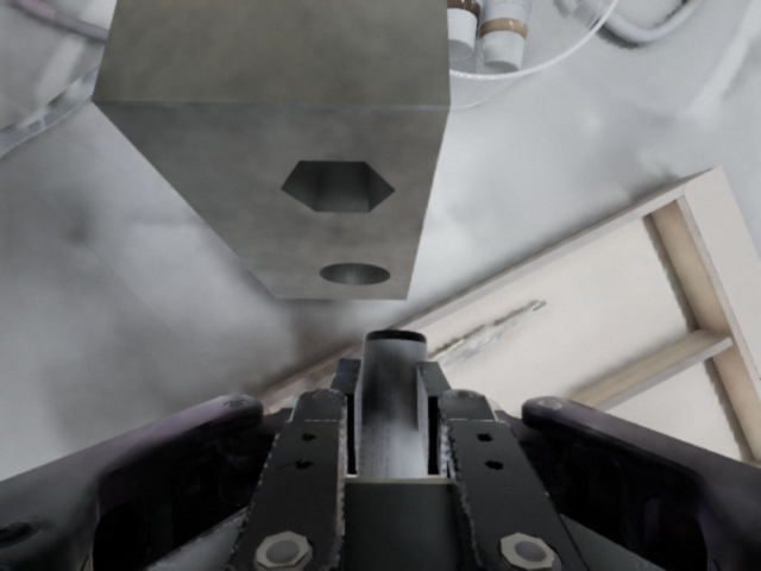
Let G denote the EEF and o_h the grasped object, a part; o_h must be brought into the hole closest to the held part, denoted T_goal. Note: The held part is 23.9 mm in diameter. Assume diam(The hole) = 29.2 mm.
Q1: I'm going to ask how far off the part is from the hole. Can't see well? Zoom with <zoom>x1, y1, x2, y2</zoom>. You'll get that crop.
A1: <zoom>250, 90, 640, 480</zoom>
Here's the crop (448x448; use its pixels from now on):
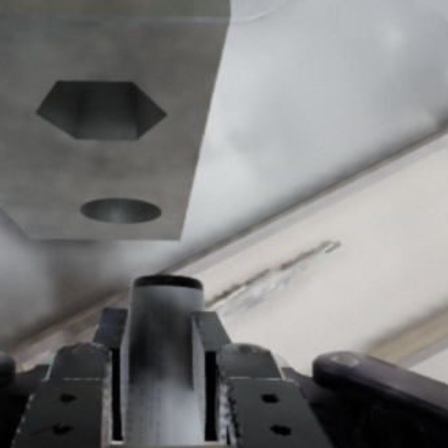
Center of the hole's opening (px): (120, 211)
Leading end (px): (167, 280)
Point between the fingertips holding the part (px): (160, 343)
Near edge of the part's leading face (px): (169, 273)
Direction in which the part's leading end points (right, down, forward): [0.04, -0.96, 0.28]
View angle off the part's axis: 80 degrees
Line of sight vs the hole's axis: 72 degrees
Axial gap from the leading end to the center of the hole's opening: 25.8 mm
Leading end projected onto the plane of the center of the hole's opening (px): (168, 204)
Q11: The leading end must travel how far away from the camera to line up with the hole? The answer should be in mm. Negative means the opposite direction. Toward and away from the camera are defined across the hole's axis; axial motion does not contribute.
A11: 9.2
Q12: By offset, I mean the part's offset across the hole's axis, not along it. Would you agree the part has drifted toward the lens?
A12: Yes
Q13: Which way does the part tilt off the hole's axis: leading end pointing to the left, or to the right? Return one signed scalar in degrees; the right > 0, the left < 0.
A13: 1
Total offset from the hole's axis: 18.8 mm
